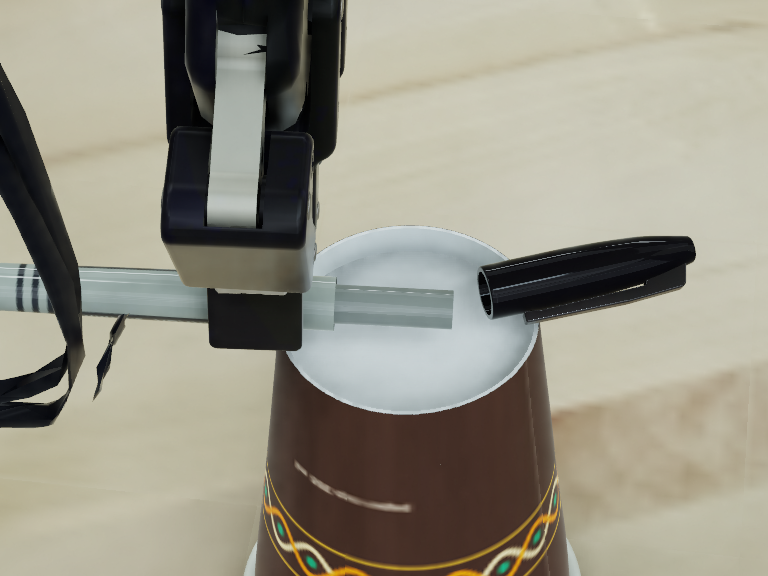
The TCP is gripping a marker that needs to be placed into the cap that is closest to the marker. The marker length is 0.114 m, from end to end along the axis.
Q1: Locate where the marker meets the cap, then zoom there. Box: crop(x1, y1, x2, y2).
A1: crop(350, 160, 590, 400)
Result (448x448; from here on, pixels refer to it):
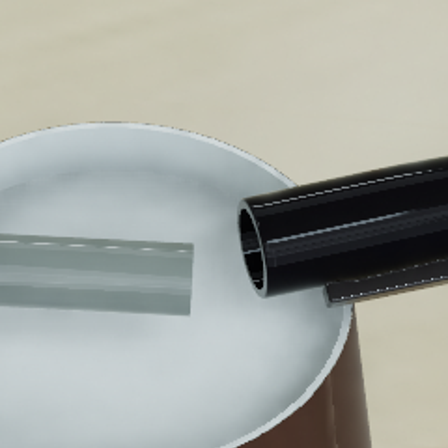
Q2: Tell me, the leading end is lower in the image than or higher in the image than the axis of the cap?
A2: lower
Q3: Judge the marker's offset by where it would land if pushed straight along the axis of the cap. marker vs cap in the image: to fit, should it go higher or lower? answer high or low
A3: high
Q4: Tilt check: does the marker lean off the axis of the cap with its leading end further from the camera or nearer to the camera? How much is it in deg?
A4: nearer, 10°
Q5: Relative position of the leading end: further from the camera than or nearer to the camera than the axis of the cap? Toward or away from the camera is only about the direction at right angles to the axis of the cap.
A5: nearer
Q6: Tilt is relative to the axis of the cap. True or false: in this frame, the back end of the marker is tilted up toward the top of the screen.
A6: True
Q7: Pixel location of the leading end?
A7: [191, 280]
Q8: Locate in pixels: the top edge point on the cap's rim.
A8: [242, 208]
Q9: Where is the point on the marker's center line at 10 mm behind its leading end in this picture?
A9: [109, 276]
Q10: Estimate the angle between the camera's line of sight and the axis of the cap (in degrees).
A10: 78°
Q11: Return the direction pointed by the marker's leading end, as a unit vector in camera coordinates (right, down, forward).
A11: [1.00, 0.05, -0.01]
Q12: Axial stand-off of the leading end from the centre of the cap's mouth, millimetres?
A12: 9.7 mm
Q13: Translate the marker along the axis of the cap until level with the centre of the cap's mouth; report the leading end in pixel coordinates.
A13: [267, 263]
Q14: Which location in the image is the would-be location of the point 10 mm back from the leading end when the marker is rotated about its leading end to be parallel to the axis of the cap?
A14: [112, 297]
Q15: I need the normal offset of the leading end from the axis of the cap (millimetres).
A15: 7.4 mm
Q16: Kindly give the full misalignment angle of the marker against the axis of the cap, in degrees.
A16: 18°
